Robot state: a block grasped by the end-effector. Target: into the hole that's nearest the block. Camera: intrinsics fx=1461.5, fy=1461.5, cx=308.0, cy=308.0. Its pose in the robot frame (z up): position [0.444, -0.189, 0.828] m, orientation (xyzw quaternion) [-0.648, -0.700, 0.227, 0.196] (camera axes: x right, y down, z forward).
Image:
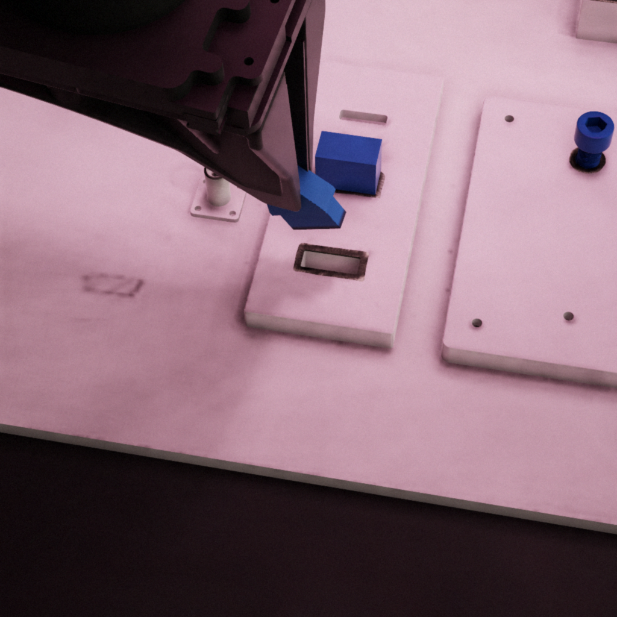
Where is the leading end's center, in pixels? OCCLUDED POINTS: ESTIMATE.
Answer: (319, 220)

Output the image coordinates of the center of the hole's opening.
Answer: (330, 261)

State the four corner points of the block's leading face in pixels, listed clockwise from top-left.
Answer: (299, 213), (346, 211), (340, 228), (293, 229)

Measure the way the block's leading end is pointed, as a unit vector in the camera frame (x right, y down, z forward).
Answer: [0.49, 0.52, 0.70]

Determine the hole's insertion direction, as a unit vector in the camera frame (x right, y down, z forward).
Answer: [0.02, 0.57, 0.82]

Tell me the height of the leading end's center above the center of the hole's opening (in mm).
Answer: 23.2 mm

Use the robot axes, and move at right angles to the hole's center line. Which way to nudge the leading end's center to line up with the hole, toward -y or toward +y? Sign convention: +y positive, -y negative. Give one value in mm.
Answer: 3.3

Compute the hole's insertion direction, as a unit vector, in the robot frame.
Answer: [0.00, 0.00, -1.00]

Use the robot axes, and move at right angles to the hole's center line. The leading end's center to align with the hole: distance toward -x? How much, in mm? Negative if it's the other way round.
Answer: 1.1

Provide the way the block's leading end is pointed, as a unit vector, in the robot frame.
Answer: [-0.02, 0.47, -0.88]

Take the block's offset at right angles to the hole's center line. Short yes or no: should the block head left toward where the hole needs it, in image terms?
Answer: No

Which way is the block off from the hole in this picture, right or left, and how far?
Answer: Left, 3.3 mm

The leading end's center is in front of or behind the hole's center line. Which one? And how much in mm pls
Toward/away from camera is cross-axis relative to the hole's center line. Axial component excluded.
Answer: in front, 0.8 mm

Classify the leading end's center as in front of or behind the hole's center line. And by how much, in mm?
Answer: in front, 0.8 mm

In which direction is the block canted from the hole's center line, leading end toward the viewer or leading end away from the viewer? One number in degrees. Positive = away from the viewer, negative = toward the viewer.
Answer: -2

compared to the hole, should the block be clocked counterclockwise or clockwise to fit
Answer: counterclockwise

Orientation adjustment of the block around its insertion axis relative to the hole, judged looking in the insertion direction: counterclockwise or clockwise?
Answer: counterclockwise

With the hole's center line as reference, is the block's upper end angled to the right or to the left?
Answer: left

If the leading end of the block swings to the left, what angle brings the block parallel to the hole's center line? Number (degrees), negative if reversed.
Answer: 28
